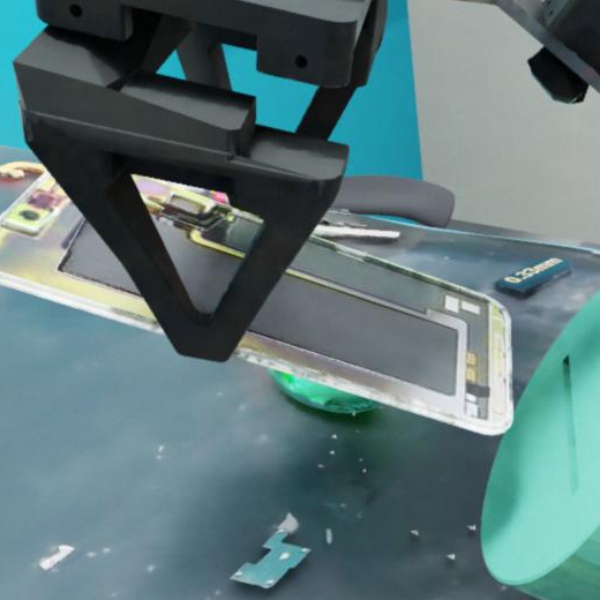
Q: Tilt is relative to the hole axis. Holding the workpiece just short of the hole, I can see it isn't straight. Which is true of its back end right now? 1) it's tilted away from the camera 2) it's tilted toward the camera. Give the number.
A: 1
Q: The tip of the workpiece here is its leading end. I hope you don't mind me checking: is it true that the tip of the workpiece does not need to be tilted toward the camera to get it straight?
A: Yes
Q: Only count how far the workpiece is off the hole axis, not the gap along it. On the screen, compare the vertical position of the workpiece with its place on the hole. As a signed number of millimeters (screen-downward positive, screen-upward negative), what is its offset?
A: -6.3 mm
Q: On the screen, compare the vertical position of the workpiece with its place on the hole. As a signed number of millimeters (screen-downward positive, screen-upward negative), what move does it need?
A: +6.3 mm
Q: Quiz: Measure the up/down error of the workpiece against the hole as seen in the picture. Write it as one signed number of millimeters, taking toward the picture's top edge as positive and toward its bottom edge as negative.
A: +6.3 mm
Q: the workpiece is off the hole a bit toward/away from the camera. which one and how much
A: away, 6.4 mm
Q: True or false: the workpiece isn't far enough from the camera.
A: False
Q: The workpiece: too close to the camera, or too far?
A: Too far
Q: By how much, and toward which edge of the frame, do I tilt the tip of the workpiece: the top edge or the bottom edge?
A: 8° toward the bottom edge
